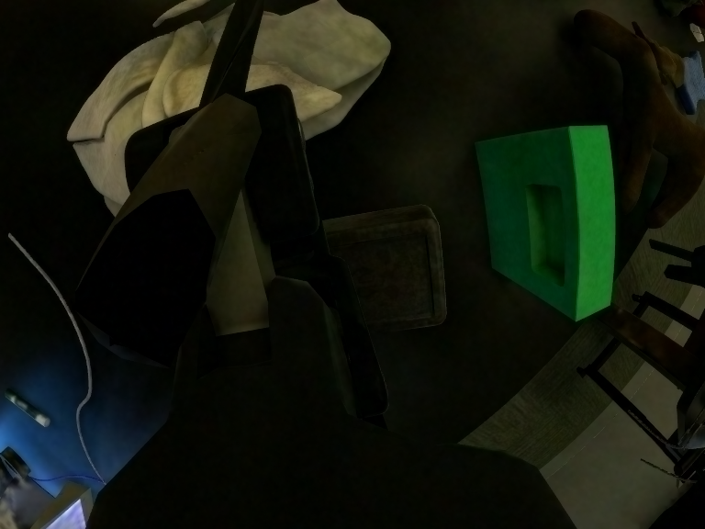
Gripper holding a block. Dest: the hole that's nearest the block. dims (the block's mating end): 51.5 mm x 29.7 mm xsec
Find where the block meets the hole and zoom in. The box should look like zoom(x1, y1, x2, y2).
zoom(310, 130, 670, 490)
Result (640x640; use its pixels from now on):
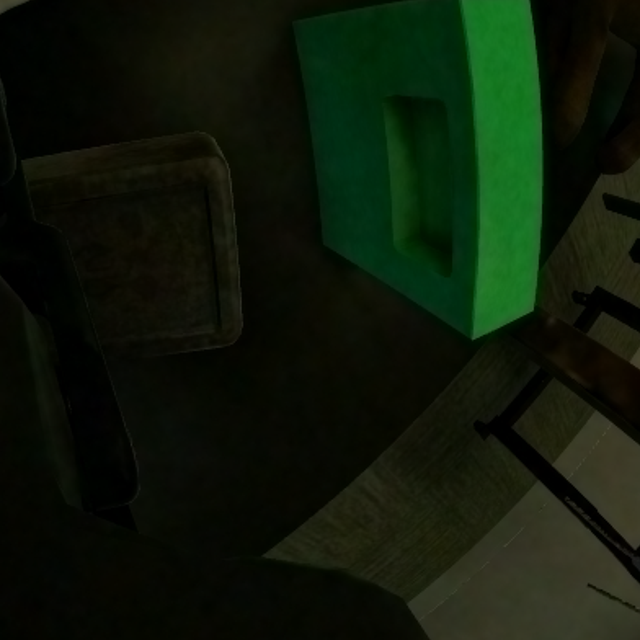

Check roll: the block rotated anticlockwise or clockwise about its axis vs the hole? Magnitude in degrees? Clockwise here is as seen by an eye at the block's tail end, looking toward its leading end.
Clockwise, 4.6 degrees

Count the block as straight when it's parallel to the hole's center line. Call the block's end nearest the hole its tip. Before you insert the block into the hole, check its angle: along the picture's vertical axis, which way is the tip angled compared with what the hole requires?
Down

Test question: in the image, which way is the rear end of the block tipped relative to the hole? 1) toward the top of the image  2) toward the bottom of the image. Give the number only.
1

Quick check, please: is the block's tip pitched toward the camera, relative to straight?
Yes

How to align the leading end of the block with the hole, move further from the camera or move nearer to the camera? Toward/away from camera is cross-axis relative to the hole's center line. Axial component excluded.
Further

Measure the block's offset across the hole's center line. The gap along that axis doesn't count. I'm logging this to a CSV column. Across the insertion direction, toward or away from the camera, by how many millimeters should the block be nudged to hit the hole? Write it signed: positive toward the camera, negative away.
-5.8

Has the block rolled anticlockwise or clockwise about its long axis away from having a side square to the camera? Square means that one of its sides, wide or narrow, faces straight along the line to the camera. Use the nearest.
Clockwise
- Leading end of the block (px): (232, 233)
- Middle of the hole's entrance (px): (418, 183)
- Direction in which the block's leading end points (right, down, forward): [0.97, -0.14, -0.18]
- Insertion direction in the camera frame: [0.97, -0.24, 0.00]
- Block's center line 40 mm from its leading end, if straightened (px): (83, 271)
